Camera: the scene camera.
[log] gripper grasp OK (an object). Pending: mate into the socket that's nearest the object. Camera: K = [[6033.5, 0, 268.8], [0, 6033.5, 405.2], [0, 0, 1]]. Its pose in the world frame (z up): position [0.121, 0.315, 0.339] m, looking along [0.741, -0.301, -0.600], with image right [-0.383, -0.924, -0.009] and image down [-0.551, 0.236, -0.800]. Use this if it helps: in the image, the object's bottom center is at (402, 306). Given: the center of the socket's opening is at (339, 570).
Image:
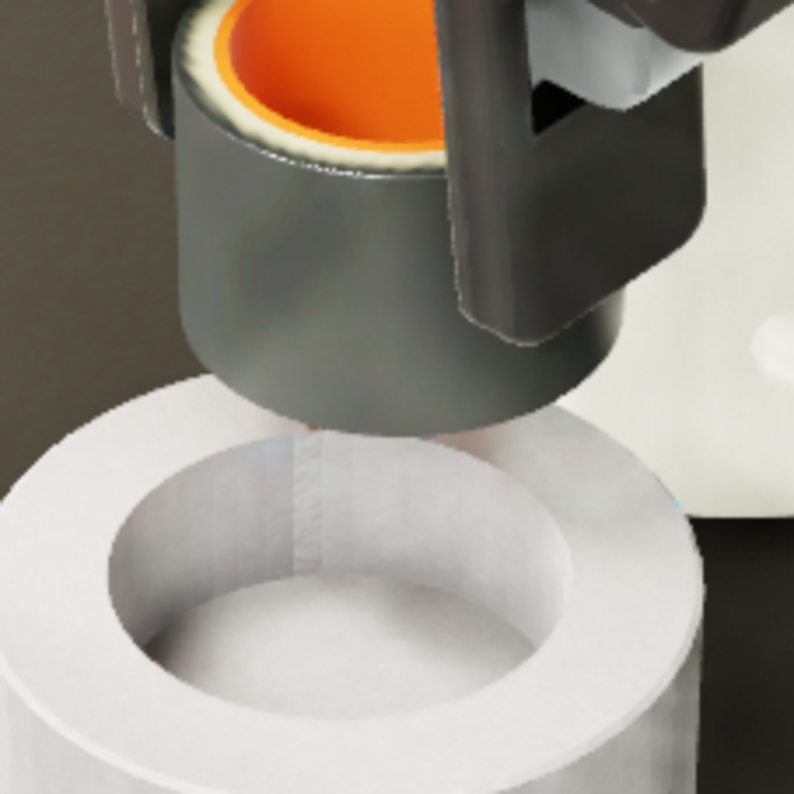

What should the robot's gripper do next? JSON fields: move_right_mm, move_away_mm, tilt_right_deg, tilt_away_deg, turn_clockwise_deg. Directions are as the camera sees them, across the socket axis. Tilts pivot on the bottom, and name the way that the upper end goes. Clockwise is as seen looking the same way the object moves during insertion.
{"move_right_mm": -5.1, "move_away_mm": -18.9, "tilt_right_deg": 0, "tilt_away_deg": 0, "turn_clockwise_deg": 0}
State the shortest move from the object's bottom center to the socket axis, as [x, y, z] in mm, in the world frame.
[-15.3, 12.1, 0.0]
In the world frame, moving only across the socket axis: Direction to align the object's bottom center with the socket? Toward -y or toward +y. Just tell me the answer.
+y
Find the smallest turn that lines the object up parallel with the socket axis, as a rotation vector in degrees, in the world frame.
[0, 0, 0]
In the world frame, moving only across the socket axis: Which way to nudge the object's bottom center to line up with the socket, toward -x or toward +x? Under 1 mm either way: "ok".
-x
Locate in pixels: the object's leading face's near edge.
(403, 440)
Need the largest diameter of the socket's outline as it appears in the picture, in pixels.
465
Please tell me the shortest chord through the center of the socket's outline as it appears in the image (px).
288
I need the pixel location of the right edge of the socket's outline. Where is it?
(572, 571)
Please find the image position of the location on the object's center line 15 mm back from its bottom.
(401, 153)
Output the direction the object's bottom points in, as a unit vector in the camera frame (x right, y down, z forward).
[0.02, 0.80, 0.60]
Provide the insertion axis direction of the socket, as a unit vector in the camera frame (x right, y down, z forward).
[0.01, 0.80, 0.60]
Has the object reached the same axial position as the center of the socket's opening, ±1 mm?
no
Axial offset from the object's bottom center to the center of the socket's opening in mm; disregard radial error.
12 mm
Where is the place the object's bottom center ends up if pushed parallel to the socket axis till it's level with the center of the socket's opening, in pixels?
(401, 428)
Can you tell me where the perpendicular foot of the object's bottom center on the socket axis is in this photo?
(338, 447)
